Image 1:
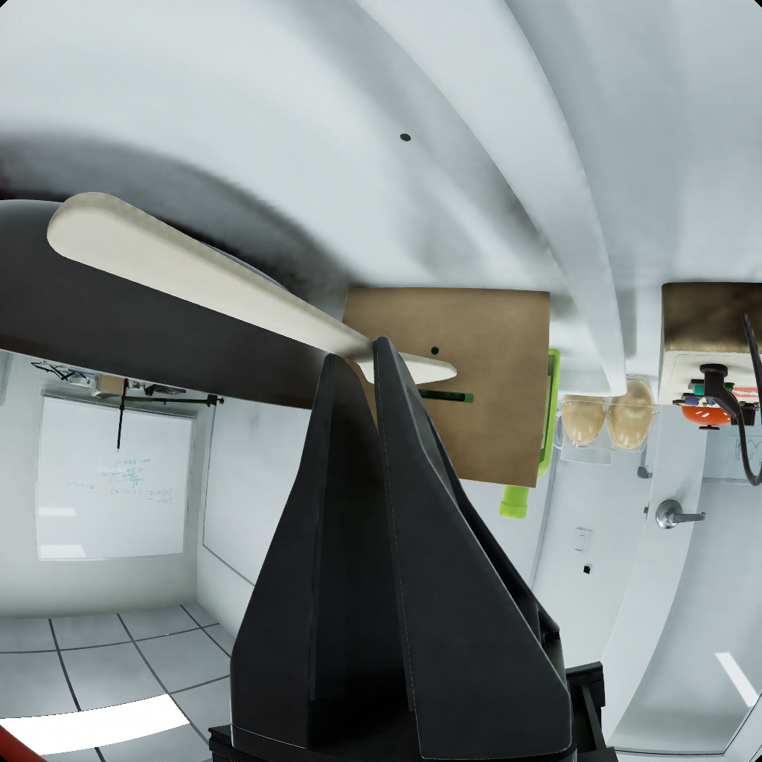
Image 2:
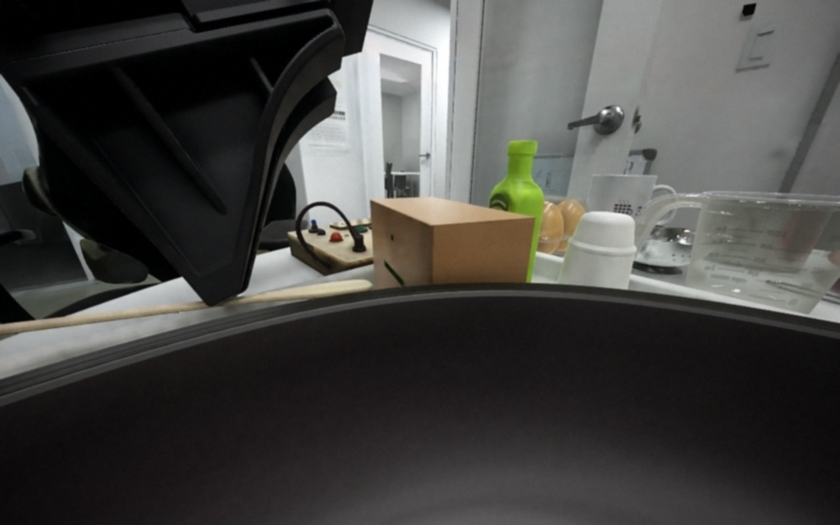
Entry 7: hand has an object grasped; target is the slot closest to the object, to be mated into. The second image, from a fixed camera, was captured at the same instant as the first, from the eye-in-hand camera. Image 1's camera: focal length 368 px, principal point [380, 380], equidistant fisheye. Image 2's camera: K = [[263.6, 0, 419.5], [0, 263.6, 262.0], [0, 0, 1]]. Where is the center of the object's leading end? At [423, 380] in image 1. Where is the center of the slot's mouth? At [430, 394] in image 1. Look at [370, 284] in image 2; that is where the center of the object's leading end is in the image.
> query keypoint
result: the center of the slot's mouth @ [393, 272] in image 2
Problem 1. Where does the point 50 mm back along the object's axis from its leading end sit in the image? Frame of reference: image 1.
[378, 358]

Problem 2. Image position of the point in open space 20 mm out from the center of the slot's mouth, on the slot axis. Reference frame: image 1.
[418, 388]

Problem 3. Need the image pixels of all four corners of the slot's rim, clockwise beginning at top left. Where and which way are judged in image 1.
[397, 387], [465, 393], [464, 401], [396, 394]

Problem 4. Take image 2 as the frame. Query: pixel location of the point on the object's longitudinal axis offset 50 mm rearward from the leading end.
[255, 298]

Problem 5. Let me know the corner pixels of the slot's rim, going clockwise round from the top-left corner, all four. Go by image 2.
[385, 261], [402, 280], [402, 286], [385, 266]

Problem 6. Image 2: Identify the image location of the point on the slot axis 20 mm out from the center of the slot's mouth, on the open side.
[353, 278]

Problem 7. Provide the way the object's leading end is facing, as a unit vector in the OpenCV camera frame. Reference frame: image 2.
[0.93, -0.09, 0.37]

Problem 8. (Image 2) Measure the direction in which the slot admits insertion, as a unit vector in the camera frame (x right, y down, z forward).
[0.92, -0.12, 0.37]

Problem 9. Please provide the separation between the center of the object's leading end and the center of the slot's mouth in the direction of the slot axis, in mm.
12 mm

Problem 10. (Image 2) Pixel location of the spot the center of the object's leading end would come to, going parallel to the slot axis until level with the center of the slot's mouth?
[393, 280]

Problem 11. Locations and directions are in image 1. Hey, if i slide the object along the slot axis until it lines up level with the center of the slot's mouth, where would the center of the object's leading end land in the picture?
[430, 384]

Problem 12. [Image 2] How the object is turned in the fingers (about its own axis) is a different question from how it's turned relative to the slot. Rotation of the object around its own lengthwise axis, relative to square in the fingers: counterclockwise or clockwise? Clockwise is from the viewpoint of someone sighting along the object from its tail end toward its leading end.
Clockwise

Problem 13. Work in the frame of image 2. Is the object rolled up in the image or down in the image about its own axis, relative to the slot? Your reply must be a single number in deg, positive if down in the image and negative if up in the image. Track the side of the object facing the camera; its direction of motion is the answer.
-13.4

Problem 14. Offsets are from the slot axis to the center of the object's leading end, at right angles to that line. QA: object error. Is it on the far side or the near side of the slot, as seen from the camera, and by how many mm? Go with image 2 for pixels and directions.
Far side, 1 mm

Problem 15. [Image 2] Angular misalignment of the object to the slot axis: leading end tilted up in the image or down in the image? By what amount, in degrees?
Down, 1.6°

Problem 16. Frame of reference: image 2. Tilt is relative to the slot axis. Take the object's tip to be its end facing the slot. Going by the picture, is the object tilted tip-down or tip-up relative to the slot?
tip-down
